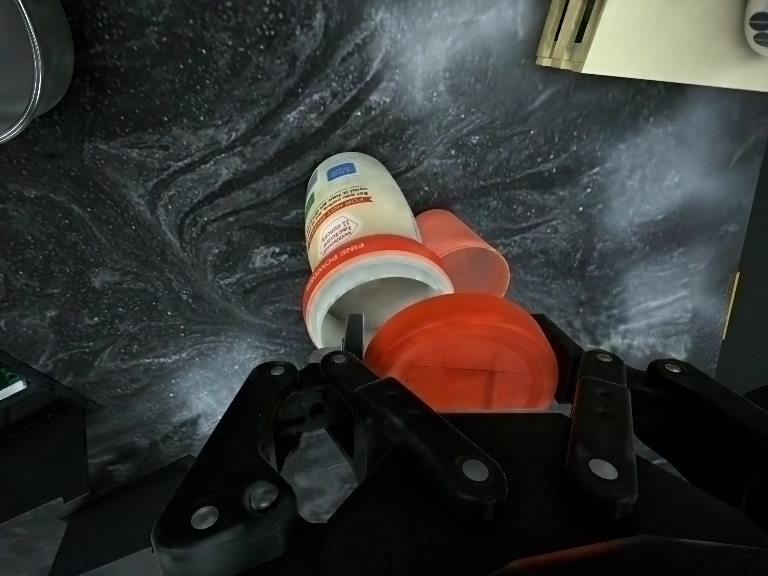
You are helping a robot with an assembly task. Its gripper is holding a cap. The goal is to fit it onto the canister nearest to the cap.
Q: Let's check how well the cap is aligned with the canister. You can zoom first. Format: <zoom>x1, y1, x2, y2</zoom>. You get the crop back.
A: <zoom>250, 156, 670, 576</zoom>
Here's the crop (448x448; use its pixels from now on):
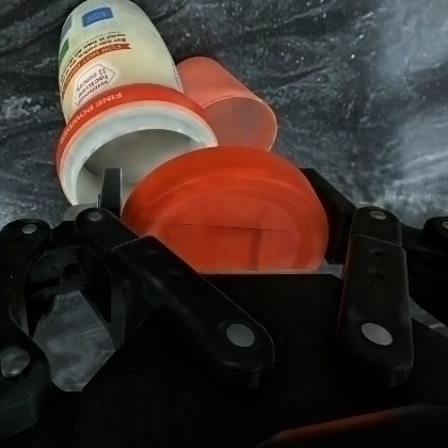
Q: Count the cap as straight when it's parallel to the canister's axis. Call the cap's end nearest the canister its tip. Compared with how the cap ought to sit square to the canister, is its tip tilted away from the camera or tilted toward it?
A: Away from the camera
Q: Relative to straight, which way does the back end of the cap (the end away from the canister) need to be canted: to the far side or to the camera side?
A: Far side
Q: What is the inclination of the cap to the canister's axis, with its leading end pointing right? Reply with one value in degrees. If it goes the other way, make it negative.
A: 6.7
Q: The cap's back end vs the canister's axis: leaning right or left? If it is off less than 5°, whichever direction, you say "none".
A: Left
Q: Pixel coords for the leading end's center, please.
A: (217, 228)
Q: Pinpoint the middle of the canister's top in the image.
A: (145, 186)
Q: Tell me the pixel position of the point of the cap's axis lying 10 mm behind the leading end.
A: (222, 248)
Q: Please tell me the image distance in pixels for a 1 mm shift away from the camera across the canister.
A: 1.7
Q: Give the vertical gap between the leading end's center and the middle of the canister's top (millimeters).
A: 30.6 mm
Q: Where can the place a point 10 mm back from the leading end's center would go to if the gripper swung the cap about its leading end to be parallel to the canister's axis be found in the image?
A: (226, 249)
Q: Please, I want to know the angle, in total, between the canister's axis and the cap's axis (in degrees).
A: 9.9°
